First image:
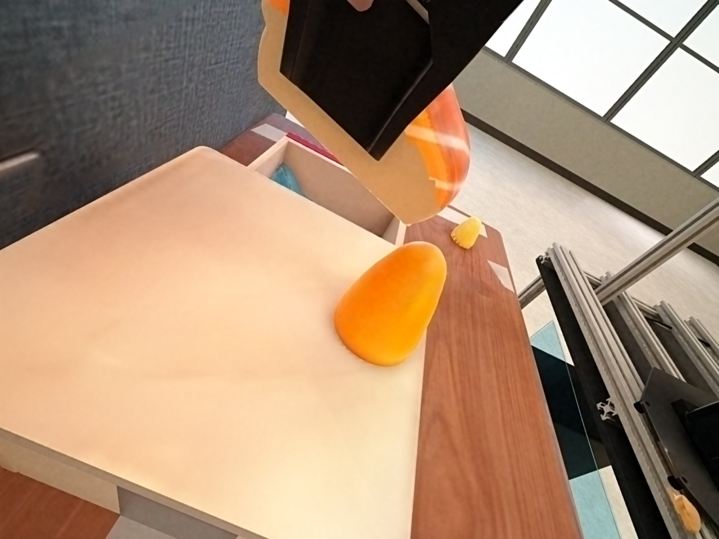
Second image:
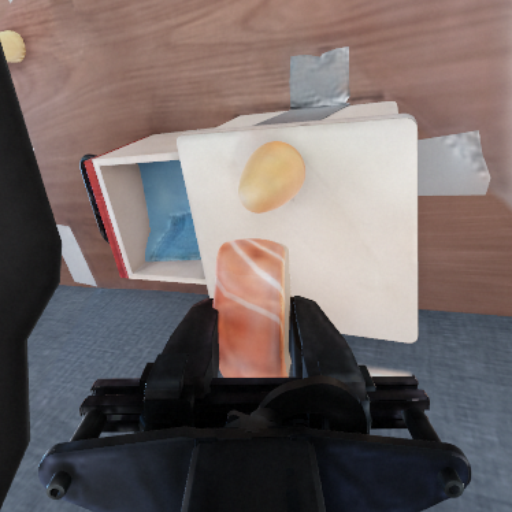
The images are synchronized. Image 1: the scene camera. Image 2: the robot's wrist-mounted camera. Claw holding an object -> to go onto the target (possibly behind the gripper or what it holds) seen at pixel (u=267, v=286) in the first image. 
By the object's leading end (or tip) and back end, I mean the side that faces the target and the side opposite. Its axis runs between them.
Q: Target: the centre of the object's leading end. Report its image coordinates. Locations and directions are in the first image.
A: [354, 139]

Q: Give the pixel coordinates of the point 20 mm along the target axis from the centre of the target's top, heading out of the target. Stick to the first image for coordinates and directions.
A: [280, 251]

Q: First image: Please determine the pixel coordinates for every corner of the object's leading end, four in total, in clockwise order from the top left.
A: [245, 76], [301, 49], [427, 182], [410, 236]

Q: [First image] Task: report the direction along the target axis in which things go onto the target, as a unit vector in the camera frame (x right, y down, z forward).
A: [-0.41, 0.67, 0.62]

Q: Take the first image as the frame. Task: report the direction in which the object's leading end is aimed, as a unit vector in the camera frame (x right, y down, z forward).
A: [-0.63, 0.42, 0.66]

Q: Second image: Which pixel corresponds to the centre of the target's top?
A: [293, 237]

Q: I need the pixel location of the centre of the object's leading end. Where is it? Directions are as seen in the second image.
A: [260, 296]

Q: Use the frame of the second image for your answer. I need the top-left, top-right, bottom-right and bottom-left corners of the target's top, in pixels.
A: [173, 135], [417, 115], [420, 346], [212, 317]

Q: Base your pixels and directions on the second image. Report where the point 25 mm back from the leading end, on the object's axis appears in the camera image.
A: [245, 320]

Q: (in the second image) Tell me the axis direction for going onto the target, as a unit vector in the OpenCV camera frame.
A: [0.34, -0.33, 0.88]

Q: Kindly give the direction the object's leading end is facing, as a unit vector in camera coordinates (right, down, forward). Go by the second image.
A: [0.25, -0.02, 0.97]

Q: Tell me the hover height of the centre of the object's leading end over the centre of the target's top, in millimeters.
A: 69 mm

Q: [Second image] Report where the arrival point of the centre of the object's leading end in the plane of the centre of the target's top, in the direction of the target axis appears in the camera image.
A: [295, 226]

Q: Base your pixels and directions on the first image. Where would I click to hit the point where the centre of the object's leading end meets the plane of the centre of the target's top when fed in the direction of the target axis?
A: [283, 298]

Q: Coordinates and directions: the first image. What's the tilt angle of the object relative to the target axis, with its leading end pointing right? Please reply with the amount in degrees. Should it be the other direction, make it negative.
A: -16

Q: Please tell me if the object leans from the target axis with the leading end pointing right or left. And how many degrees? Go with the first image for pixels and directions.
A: left, 16°

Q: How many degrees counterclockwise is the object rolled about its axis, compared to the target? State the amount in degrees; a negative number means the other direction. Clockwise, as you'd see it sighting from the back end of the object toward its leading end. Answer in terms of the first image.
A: -1

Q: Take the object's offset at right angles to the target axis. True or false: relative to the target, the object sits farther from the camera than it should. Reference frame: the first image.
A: False

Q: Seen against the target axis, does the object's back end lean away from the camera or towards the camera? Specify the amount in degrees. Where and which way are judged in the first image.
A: towards, 10°

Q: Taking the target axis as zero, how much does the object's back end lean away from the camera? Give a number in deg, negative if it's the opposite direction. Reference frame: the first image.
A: -10

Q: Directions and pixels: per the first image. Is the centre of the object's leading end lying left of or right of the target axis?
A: right

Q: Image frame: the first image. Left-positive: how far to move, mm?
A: 8 mm
